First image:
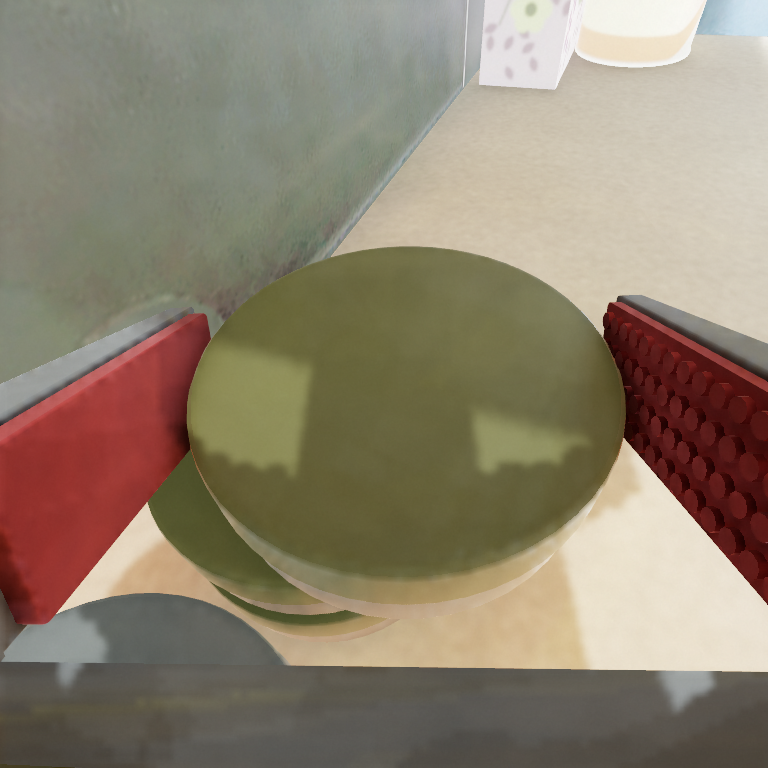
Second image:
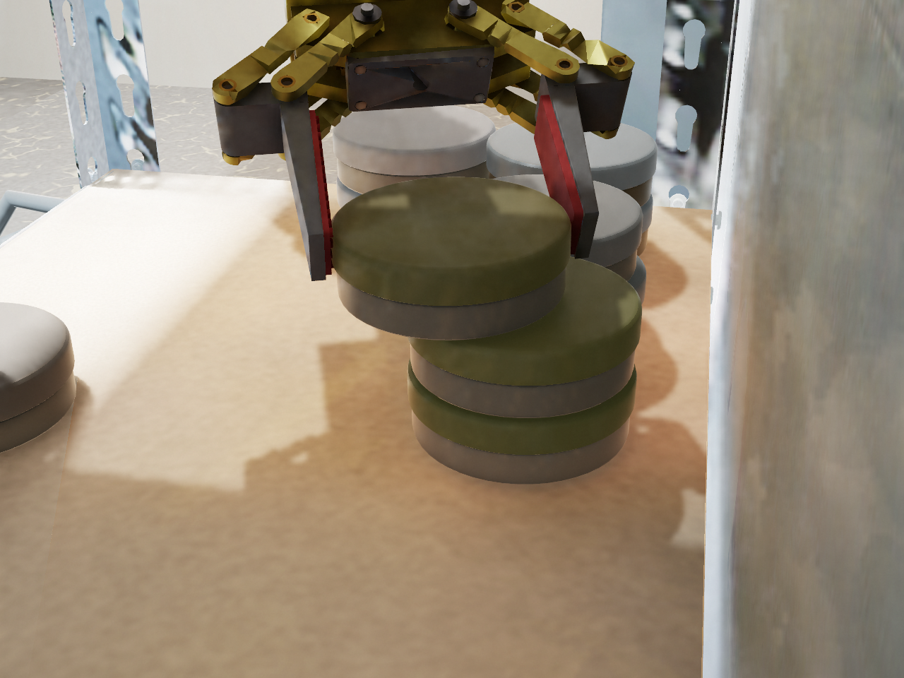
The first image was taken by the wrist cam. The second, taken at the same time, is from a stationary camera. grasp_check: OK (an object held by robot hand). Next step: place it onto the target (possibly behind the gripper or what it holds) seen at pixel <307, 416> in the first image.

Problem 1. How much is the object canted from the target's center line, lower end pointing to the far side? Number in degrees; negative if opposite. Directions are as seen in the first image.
-1
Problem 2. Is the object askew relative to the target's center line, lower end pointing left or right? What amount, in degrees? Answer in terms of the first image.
left, 1 degree
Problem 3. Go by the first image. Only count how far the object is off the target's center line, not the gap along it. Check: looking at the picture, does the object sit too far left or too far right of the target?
Too far right
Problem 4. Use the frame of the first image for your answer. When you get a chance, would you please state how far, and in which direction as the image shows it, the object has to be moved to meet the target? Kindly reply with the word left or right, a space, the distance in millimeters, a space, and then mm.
left 21 mm
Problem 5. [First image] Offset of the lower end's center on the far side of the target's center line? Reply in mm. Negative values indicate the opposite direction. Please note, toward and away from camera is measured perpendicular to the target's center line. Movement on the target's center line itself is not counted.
-13
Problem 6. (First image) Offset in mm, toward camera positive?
13 mm
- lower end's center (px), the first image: (403, 438)
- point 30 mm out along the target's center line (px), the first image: (278, 322)
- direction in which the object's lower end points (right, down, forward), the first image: [0.05, 0.67, 0.74]
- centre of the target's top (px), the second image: (523, 295)
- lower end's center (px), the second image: (451, 287)
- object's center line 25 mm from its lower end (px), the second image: (450, 218)
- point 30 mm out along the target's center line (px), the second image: (525, 211)
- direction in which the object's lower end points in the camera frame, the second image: [0.02, 0.87, 0.49]
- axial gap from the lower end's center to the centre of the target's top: 1 mm
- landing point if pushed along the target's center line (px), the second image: (451, 290)
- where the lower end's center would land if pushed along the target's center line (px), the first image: (403, 442)
